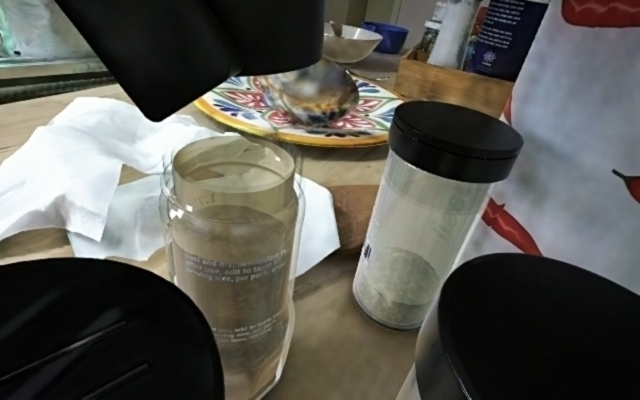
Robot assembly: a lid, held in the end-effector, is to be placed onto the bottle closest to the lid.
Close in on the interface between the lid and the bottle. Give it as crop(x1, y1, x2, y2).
crop(80, 0, 370, 290)
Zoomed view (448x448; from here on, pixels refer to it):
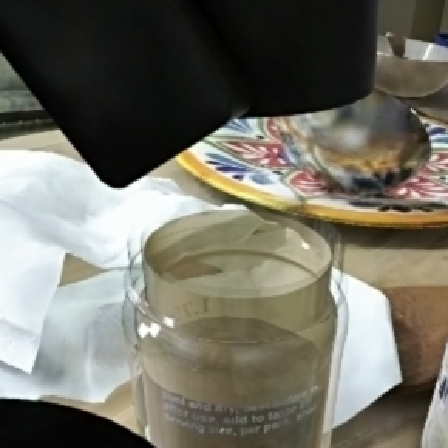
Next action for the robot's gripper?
Swing the lid's rear end 6° right, pivoting on its bottom. Shift the lid 2 mm to the near side. Then slide it straight on.
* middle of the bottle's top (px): x=241, y=238
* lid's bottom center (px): x=243, y=83
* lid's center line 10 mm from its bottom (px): x=235, y=10
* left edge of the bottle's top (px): x=127, y=233
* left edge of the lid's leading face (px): x=101, y=85
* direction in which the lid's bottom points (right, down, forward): [-0.03, 0.83, 0.56]
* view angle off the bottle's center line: 62°
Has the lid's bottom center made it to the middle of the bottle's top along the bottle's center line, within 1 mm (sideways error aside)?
no
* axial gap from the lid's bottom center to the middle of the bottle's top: 26 mm
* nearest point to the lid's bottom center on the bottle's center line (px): x=242, y=86
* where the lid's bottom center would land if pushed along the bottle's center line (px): x=241, y=233
